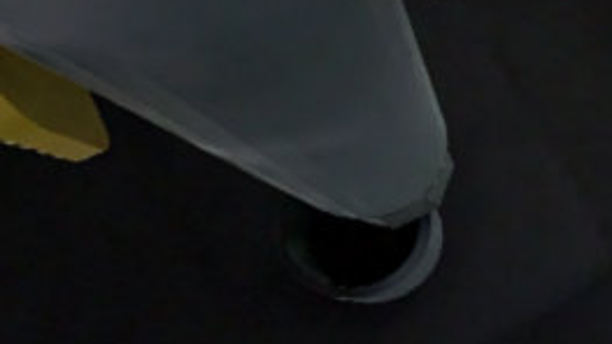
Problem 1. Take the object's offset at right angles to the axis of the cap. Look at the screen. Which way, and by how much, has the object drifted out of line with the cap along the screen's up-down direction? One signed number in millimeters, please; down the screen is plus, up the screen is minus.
-9 mm

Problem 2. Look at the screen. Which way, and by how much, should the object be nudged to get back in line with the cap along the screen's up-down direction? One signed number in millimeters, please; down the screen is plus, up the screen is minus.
+9 mm

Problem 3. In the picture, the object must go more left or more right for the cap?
More left

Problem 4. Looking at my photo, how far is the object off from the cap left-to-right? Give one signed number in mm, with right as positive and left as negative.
+7 mm

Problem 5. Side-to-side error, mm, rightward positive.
7 mm
